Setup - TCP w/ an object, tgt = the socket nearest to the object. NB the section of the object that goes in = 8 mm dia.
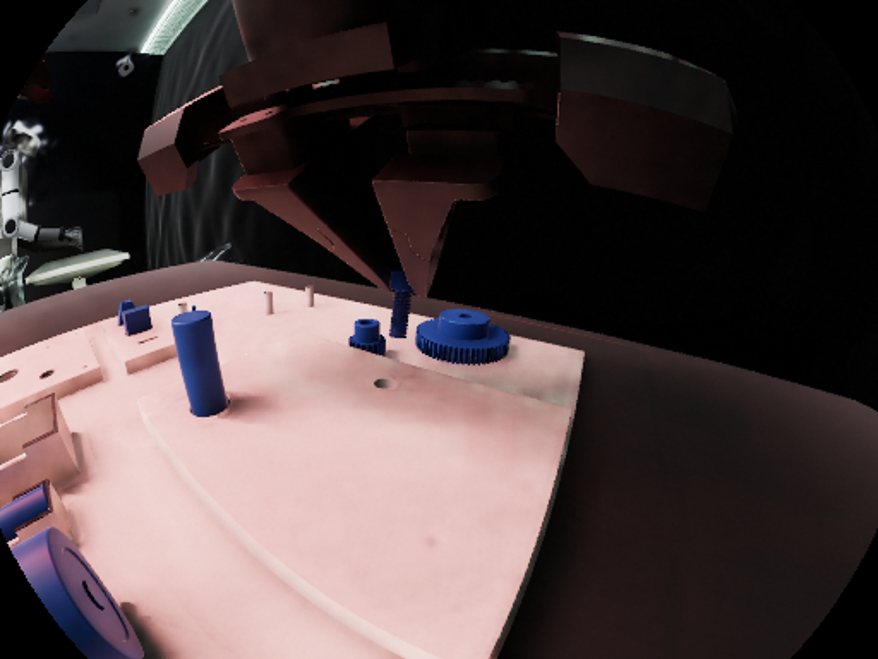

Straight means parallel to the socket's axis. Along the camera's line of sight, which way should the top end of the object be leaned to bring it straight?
Toward the camera
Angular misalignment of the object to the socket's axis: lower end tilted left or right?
Left
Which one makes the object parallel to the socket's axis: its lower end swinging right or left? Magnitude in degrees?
6° right
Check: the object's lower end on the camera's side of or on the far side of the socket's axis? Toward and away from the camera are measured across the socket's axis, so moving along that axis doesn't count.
Far side
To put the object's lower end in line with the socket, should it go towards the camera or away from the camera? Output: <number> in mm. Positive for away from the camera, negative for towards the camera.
-11.5
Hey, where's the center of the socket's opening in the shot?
(384, 383)
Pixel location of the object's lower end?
(397, 336)
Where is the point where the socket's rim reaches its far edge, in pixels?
(384, 378)
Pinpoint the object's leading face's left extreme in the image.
(388, 335)
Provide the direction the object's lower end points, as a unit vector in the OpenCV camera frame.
[-0.14, 0.98, 0.10]
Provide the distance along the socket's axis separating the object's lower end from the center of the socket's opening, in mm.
16.5
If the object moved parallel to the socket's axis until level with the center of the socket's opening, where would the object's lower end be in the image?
(396, 371)
